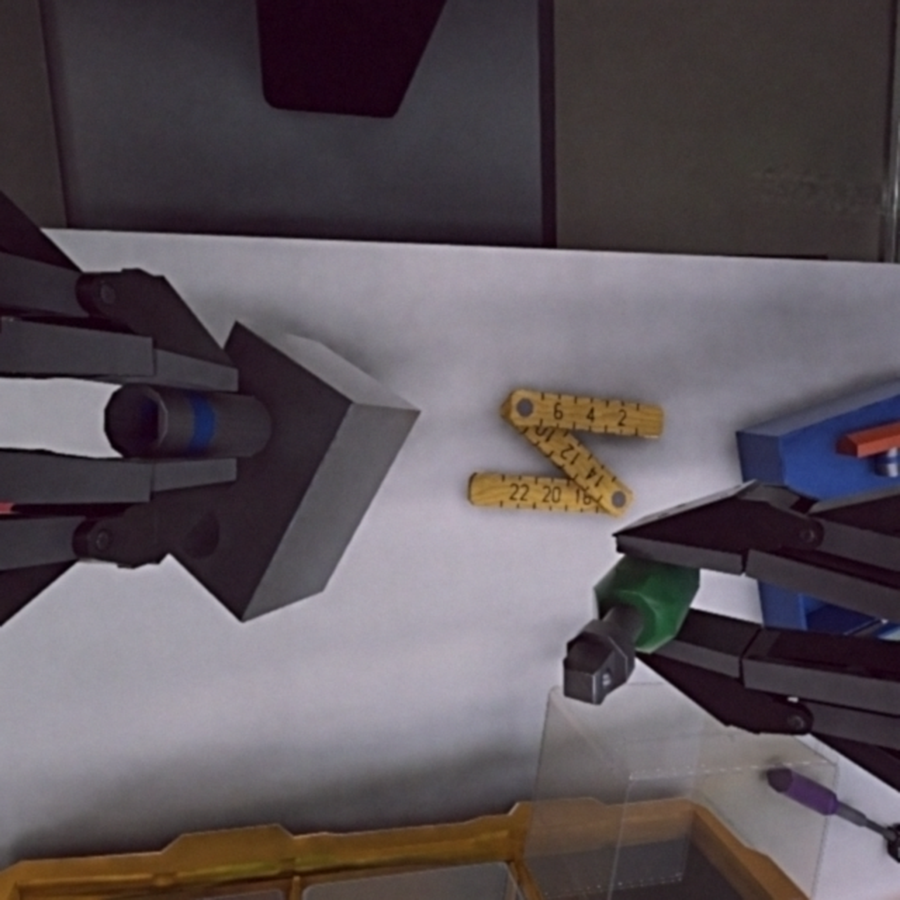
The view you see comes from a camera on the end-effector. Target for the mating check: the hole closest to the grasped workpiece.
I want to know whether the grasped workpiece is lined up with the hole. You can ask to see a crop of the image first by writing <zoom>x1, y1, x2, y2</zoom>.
<zoom>80, 280, 360, 560</zoom>
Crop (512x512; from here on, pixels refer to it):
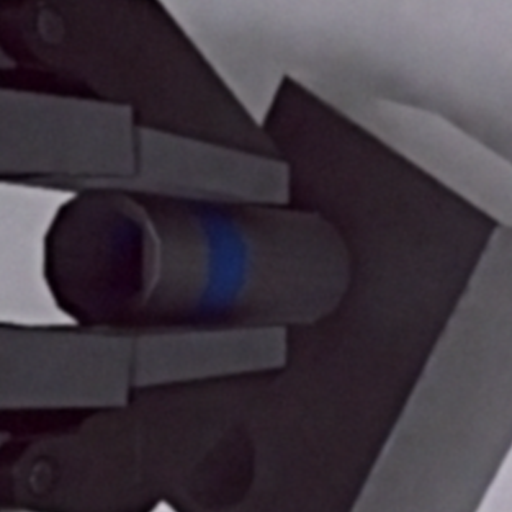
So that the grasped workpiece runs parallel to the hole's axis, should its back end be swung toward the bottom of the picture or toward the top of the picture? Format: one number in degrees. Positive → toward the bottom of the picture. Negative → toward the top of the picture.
0
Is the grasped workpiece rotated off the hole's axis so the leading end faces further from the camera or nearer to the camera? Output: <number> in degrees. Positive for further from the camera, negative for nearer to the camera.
+9
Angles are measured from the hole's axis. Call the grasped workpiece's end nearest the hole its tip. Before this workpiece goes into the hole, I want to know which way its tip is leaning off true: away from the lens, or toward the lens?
Away from the lens
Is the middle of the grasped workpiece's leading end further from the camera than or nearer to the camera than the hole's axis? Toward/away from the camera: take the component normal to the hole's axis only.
Nearer
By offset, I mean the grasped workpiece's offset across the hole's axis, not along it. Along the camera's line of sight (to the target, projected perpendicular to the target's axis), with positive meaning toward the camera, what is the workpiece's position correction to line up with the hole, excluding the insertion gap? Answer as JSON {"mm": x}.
{"mm": -2}
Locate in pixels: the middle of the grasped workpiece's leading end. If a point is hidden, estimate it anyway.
x=302, y=267
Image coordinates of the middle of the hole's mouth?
x=304, y=268
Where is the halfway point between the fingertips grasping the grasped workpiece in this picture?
x=200, y=263
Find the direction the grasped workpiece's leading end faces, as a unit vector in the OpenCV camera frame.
[0.25, -0.01, 0.97]
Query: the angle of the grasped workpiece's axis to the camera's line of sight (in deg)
34
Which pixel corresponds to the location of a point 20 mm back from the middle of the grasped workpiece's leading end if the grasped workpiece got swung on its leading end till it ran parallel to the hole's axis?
x=211, y=264
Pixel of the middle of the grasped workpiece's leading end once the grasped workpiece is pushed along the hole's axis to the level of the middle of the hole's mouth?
x=315, y=268
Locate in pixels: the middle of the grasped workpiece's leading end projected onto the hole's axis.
x=291, y=267
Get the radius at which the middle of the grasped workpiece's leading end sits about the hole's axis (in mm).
3
